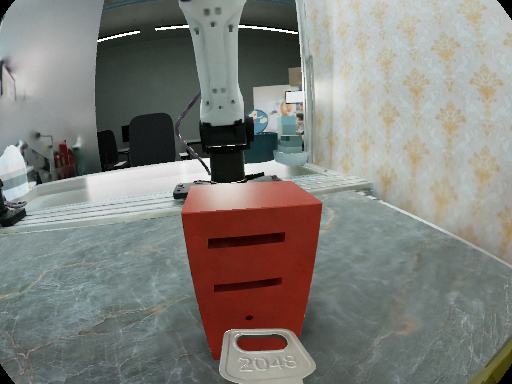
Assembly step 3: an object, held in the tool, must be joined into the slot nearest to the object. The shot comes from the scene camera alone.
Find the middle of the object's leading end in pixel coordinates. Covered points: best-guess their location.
(258, 330)

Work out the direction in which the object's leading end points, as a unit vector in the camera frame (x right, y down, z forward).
[-0.17, -0.21, 0.96]

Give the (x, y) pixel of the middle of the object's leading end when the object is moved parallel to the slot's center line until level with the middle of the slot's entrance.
(245, 279)

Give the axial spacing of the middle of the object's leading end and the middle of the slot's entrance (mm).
25 mm

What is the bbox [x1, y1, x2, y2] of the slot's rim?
[212, 277, 282, 292]

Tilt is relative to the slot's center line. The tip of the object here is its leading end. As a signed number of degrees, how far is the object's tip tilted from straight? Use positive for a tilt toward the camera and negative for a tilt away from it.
-5°

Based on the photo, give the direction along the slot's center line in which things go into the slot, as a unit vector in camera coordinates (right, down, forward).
[-0.19, -0.28, 0.94]

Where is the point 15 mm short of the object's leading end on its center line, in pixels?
(269, 370)

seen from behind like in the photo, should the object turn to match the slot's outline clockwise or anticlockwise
anticlockwise

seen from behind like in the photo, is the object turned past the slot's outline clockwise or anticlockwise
clockwise

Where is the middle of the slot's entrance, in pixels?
(248, 285)

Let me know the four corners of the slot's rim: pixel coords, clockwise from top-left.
(212, 284), (282, 277), (281, 284), (213, 292)

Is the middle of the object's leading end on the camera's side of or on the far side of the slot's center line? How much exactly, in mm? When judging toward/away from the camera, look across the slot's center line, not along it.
camera's side, 3 mm

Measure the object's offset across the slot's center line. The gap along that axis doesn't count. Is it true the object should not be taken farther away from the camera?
No
